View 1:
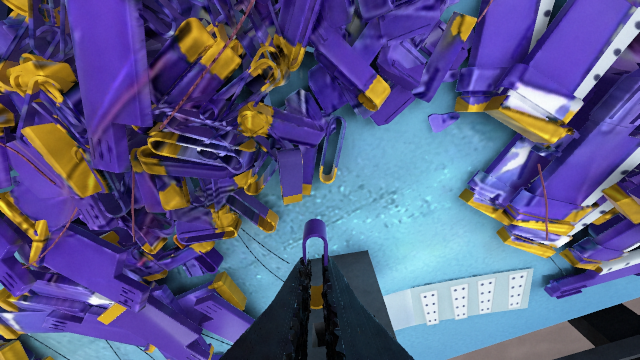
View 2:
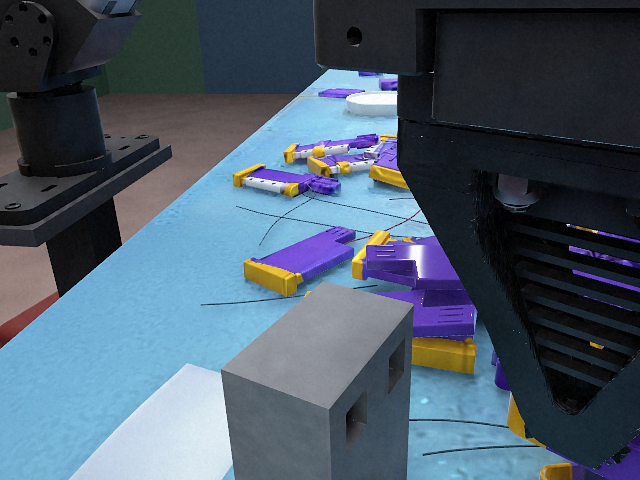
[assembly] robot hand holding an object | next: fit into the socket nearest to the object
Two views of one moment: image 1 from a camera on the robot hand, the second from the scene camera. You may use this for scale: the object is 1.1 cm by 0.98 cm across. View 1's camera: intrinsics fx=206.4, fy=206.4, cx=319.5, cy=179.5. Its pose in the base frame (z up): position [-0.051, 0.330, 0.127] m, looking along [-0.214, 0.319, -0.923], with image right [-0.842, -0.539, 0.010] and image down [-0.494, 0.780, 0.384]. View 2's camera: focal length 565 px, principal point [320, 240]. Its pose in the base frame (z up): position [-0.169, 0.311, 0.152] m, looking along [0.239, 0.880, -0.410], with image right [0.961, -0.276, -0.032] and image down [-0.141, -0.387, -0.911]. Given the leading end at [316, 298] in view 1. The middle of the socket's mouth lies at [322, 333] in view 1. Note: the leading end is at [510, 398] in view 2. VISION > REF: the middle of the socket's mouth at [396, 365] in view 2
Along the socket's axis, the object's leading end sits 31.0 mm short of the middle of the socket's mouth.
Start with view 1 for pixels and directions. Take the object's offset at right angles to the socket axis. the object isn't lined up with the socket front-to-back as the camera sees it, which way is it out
forward, toward the camera

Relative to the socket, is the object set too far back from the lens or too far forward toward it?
Too far forward toward the lens, 3.7 mm.

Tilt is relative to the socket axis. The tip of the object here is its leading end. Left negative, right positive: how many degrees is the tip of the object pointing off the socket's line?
-10°
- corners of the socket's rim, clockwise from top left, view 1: [312, 323], [331, 320], [333, 345], [312, 347]
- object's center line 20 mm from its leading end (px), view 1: [315, 265]
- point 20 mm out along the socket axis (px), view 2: [468, 387]
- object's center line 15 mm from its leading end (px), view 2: [574, 427]
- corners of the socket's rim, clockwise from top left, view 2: [405, 336], [404, 372], [388, 395], [389, 357]
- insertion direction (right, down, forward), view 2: [-0.86, -0.18, 0.47]
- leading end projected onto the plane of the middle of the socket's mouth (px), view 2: [392, 362]
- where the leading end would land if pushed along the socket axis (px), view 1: [328, 338]
